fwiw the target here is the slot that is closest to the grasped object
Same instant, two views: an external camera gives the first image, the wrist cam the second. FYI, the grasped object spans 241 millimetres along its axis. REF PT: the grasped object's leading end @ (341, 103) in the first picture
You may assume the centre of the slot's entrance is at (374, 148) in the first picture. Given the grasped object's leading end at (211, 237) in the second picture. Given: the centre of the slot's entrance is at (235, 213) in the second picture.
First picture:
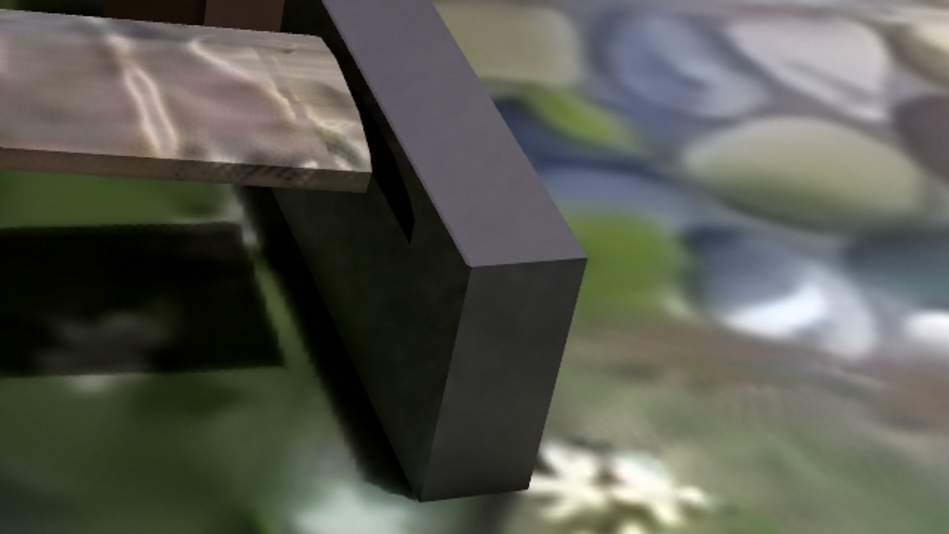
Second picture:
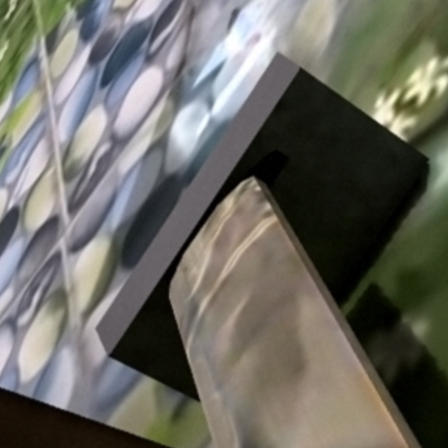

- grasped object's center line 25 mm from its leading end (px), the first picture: (215, 93)
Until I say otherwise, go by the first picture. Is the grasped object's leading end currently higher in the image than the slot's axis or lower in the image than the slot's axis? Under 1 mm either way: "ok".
higher
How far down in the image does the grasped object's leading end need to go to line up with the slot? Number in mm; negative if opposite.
8.9
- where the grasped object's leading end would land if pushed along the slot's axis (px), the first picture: (362, 102)
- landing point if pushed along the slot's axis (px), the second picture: (208, 232)
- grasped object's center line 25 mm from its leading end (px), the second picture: (223, 265)
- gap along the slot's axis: 4.1 mm
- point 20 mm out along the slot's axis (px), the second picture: (253, 234)
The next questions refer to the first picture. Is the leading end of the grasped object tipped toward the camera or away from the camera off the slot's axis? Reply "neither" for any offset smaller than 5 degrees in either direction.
neither
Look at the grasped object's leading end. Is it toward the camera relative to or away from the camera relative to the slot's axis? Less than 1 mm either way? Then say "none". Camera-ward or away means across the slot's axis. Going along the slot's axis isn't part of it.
away
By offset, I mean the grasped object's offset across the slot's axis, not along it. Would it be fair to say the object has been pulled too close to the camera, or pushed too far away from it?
pushed
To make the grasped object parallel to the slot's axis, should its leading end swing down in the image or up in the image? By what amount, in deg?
up, 7 degrees
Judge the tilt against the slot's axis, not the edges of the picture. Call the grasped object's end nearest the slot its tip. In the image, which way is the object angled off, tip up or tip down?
Tip down
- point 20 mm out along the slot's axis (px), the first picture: (273, 154)
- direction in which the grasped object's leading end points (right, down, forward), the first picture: [0.92, 0.04, 0.38]
